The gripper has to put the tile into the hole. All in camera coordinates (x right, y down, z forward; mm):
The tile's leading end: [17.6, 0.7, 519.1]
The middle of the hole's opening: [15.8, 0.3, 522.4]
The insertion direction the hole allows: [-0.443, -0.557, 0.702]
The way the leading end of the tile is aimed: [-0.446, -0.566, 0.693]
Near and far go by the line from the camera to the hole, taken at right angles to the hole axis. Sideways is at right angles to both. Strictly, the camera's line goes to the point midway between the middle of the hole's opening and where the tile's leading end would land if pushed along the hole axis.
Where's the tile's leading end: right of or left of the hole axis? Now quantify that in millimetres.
1.2 mm right
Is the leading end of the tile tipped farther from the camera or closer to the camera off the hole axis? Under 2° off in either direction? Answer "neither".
neither
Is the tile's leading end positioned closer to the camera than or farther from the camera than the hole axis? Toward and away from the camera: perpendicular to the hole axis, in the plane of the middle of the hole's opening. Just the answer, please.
Closer
